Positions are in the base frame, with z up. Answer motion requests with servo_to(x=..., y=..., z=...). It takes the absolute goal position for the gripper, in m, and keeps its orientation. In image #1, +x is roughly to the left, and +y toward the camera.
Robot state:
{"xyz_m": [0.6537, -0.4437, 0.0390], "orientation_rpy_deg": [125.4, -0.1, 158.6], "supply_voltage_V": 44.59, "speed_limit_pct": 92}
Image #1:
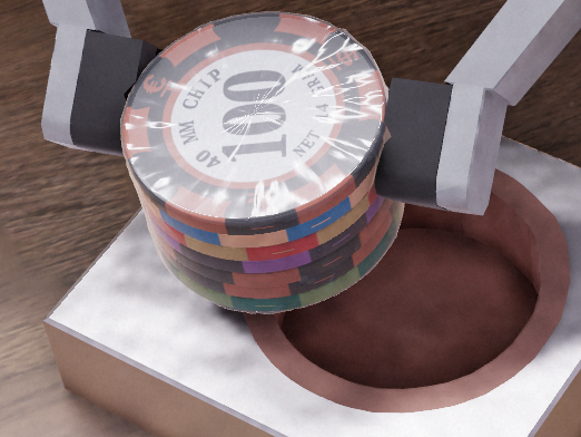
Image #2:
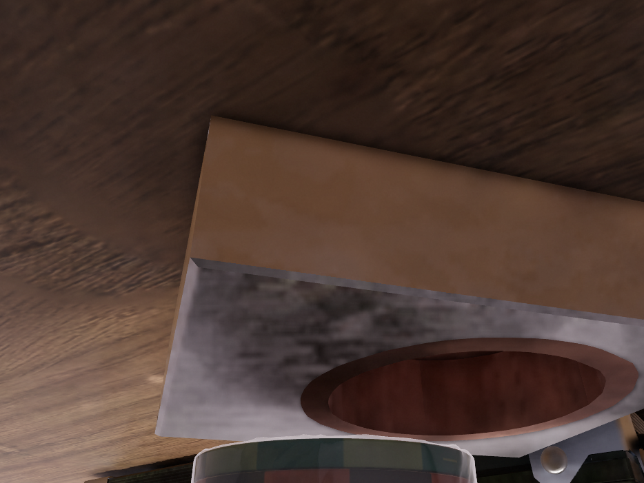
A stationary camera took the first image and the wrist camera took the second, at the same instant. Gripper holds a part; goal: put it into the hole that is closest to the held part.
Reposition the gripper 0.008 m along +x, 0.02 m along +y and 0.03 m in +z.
servo_to(x=0.6617, y=-0.4237, z=0.0690)
